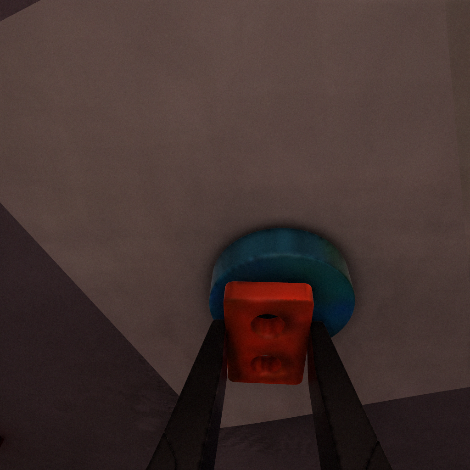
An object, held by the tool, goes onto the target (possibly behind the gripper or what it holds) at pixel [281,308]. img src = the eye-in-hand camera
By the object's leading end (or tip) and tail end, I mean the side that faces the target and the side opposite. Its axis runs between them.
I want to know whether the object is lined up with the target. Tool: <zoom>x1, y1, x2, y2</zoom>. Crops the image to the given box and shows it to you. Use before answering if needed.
<zoom>170, 160, 450, 440</zoom>
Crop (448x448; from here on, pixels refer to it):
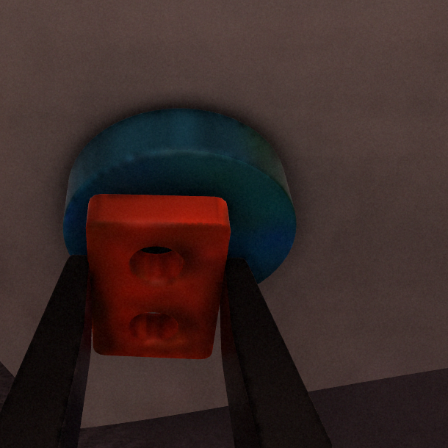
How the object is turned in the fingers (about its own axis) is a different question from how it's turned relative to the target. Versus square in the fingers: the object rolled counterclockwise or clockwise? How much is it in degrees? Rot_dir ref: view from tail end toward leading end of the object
clockwise, 0.9°
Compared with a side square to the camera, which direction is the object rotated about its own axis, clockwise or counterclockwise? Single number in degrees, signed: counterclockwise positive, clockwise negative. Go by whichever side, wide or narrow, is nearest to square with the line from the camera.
-1.7
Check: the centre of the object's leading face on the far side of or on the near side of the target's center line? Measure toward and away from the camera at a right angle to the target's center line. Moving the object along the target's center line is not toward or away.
near side
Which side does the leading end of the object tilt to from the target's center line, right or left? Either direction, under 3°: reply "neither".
neither
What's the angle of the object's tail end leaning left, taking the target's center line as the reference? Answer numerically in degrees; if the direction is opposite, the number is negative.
0.9
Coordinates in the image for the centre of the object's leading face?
[154, 268]
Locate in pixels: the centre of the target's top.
[178, 238]
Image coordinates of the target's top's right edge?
[297, 234]
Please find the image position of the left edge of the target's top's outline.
[62, 241]
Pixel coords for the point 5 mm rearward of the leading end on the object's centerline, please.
[154, 289]
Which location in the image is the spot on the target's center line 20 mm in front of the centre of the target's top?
[183, 315]
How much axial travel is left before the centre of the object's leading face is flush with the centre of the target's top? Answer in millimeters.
10.8 mm
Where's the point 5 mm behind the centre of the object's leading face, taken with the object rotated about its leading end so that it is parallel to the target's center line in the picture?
[155, 289]
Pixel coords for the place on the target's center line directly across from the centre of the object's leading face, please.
[180, 277]
